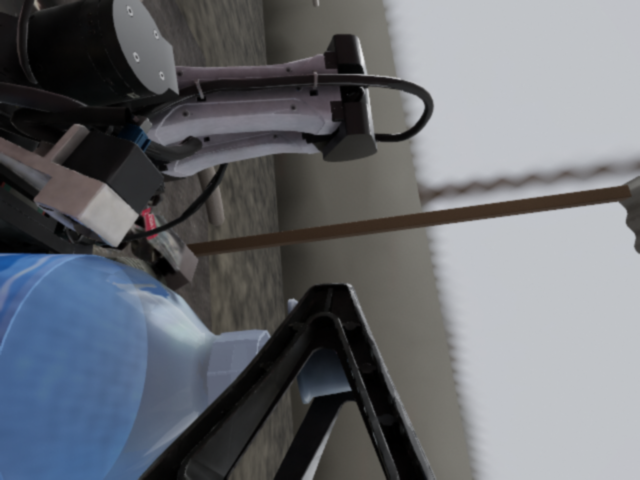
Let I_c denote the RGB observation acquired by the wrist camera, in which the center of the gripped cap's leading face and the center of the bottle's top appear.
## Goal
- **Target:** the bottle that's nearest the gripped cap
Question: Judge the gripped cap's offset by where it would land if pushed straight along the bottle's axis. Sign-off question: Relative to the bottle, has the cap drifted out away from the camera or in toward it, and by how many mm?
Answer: In toward the camera, 7.7 mm

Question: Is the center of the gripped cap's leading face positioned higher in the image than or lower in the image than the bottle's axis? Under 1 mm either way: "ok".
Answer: higher

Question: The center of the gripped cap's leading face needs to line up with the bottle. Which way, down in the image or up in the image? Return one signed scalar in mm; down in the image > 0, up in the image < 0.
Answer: 5.6

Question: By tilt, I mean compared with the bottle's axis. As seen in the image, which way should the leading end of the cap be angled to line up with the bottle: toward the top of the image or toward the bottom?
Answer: top

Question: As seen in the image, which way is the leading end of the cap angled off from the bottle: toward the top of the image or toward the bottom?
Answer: bottom

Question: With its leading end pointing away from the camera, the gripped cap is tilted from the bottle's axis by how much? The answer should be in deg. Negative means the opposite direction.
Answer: -6

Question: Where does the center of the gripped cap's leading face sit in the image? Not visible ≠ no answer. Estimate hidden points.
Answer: [296, 350]

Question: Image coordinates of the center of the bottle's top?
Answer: [268, 369]

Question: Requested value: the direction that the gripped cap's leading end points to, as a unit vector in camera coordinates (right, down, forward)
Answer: [-0.99, 0.16, -0.03]

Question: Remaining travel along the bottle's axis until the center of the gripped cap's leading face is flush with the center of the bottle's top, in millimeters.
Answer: 12.2 mm

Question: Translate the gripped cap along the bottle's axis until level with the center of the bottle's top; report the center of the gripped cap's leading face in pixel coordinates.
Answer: [261, 353]
